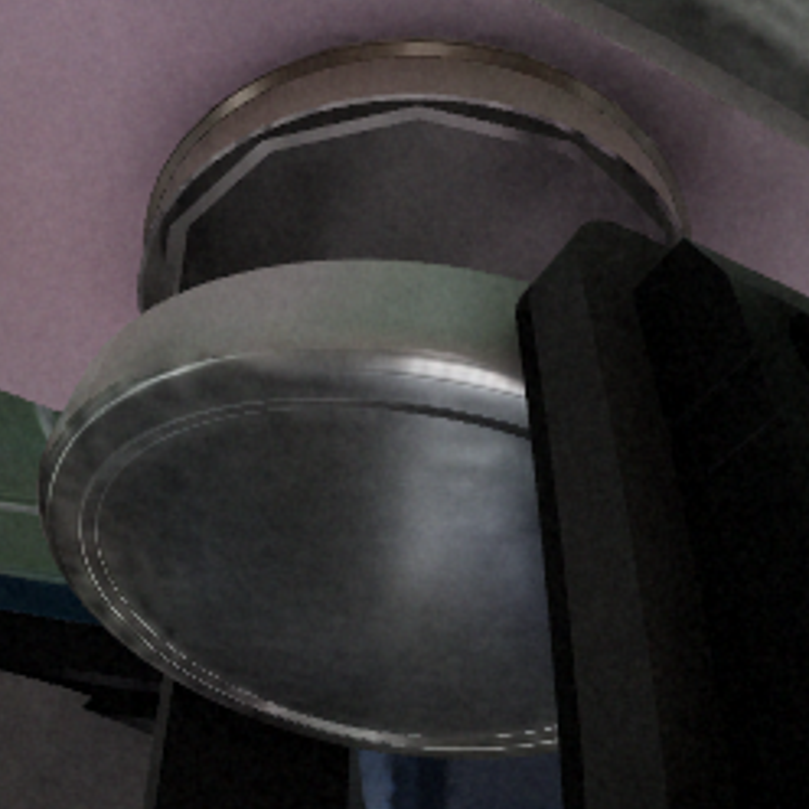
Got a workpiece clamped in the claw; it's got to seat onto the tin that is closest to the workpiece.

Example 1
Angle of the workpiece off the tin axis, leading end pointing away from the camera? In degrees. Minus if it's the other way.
3
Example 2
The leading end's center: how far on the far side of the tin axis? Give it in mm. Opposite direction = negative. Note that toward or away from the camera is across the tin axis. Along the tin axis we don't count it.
-1
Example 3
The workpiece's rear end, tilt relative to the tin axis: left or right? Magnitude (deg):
left, 7 degrees
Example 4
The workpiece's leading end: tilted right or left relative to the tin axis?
right
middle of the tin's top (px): (415, 336)
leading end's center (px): (407, 538)
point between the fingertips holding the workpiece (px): (409, 539)
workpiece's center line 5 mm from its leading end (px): (398, 582)
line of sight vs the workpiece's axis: 55 degrees
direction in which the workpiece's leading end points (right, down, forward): [0.21, -0.55, 0.81]
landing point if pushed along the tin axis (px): (413, 332)
